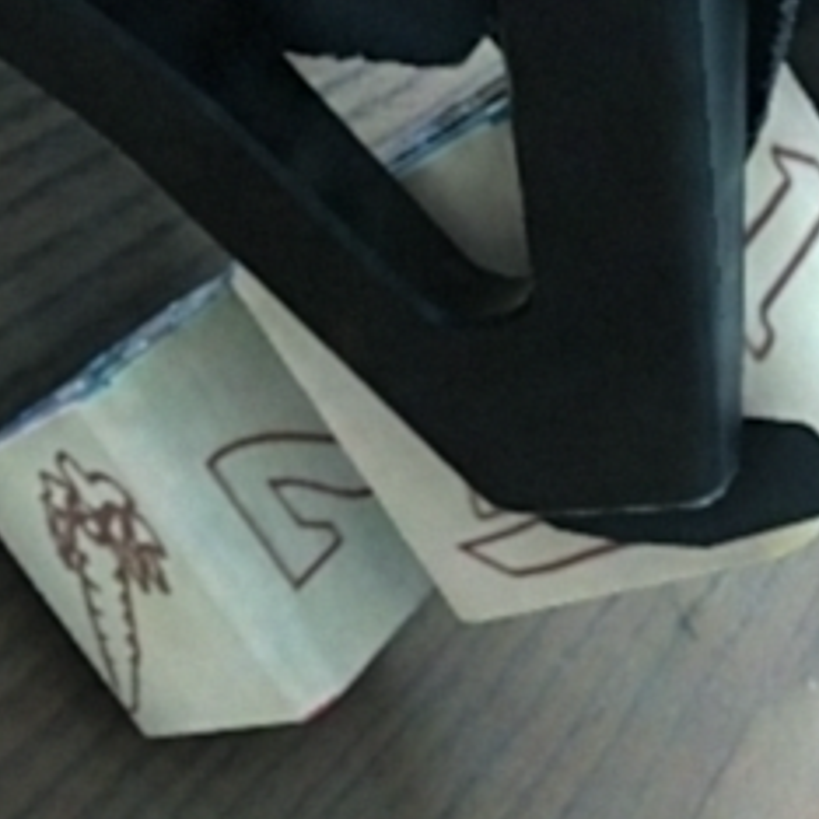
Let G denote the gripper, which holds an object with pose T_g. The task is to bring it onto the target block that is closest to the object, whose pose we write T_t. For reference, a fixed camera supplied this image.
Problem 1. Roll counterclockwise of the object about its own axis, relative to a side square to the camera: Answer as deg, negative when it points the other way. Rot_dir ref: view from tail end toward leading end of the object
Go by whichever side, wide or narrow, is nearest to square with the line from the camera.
15
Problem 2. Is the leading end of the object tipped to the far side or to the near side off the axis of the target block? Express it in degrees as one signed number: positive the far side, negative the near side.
-4
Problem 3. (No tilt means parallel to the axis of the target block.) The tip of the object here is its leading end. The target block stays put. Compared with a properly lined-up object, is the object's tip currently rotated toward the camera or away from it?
The tip is rotated 4° toward the camera.
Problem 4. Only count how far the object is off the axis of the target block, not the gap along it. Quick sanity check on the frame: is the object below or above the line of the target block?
Above
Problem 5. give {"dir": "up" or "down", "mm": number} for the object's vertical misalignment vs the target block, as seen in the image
{"dir": "up", "mm": 3.6}
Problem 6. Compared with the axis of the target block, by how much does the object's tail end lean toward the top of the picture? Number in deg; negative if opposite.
0
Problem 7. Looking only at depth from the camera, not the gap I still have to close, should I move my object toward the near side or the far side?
Toward the near side.
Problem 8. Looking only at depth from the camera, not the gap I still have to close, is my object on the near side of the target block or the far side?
It's on the far side.
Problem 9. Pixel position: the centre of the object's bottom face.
(439, 349)
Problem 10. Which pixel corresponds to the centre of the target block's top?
(324, 445)
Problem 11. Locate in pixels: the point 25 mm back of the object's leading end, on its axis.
(699, 237)
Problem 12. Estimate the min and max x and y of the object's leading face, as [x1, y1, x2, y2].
[212, 116, 622, 628]
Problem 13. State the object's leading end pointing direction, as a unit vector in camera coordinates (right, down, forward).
[-0.61, 0.35, 0.71]
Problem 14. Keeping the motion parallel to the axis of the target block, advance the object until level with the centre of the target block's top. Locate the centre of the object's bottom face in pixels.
(356, 385)
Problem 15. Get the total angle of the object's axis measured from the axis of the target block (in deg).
4 degrees
